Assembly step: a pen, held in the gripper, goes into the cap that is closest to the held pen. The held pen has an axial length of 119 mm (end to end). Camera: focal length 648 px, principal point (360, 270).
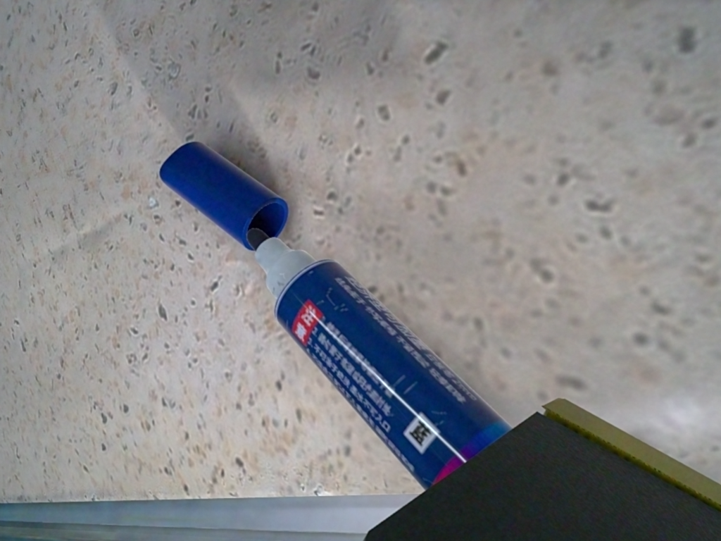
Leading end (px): (249, 231)
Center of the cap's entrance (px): (266, 224)
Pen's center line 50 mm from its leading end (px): (387, 374)
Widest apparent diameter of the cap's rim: 49 px
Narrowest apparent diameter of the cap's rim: 28 px
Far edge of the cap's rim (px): (277, 233)
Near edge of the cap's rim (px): (254, 215)
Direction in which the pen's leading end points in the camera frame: [-0.63, -0.60, 0.50]
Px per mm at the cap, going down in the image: 4.0
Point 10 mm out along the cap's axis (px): (293, 245)
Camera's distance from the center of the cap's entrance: 16.5 cm
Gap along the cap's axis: 4 mm
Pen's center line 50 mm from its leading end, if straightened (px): (412, 355)
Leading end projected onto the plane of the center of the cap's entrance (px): (239, 223)
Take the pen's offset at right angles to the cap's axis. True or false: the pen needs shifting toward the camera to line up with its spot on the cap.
False
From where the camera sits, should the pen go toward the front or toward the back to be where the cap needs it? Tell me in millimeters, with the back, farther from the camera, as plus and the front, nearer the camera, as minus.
+9 mm
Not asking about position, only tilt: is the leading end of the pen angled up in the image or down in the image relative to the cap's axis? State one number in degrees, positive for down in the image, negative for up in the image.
-7
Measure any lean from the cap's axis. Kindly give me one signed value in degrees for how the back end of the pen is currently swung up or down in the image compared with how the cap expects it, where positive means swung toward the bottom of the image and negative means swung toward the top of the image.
+7°
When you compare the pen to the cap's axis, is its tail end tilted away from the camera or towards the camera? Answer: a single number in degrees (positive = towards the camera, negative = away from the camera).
+5
